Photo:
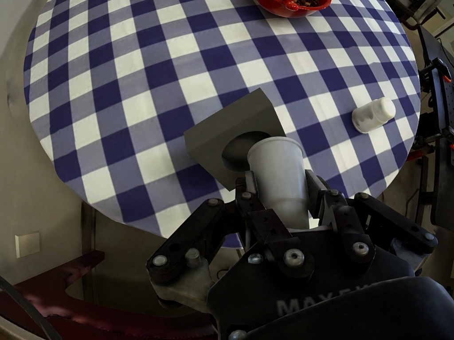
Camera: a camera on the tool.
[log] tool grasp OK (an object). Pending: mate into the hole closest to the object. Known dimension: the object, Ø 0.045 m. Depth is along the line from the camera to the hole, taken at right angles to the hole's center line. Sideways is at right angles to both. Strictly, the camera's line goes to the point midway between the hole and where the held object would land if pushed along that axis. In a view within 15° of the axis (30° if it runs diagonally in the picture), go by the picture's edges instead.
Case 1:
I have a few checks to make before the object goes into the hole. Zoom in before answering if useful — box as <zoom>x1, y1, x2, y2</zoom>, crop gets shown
<zoom>180, 40, 380, 240</zoom>
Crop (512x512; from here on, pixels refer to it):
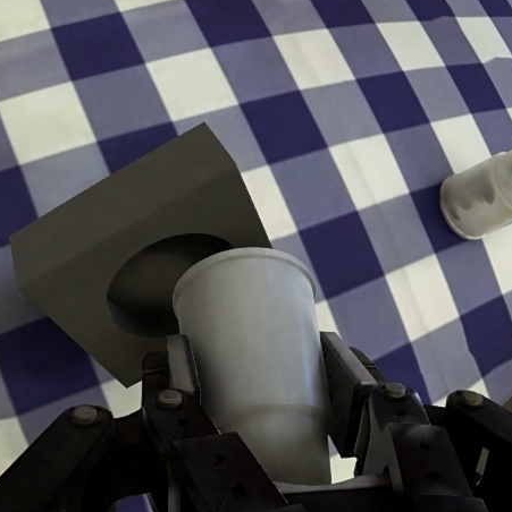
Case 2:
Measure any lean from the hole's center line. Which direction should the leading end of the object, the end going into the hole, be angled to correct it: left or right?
left
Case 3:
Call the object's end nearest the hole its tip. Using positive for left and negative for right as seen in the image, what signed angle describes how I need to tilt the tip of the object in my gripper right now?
16°
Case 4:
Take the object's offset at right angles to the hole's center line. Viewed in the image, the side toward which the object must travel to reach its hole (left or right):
Left
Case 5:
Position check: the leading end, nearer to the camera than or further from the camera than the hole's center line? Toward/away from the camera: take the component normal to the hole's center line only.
Nearer
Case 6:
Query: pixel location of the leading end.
(244, 295)
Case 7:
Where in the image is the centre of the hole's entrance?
(176, 289)
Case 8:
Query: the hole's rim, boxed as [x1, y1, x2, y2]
[105, 233, 242, 337]
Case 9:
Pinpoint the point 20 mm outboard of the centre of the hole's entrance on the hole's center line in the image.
(196, 333)
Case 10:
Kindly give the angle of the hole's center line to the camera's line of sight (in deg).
49 deg
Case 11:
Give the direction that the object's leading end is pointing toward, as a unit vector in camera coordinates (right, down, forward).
[0.01, -0.82, 0.57]
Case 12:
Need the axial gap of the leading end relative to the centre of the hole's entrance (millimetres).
15.9 mm
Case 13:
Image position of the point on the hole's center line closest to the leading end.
(191, 324)
